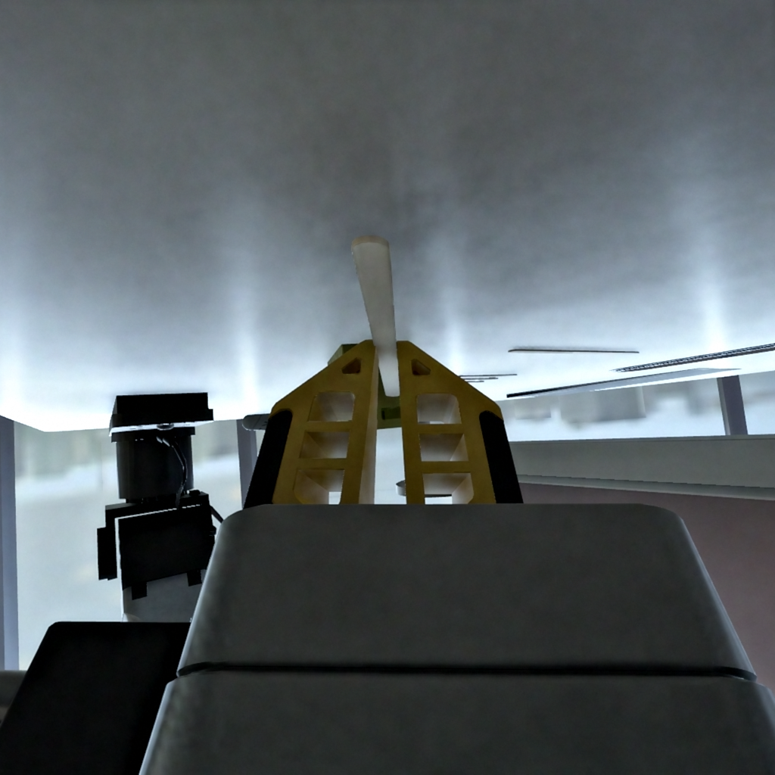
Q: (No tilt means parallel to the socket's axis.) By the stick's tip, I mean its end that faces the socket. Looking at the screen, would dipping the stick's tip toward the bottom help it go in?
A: No
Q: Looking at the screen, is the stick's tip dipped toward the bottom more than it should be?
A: Yes
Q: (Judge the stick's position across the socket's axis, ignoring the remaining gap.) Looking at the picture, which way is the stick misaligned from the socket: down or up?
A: Up
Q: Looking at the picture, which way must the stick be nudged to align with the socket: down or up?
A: Down
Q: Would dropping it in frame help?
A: Yes
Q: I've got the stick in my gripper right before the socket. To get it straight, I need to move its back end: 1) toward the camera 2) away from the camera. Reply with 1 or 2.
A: 2
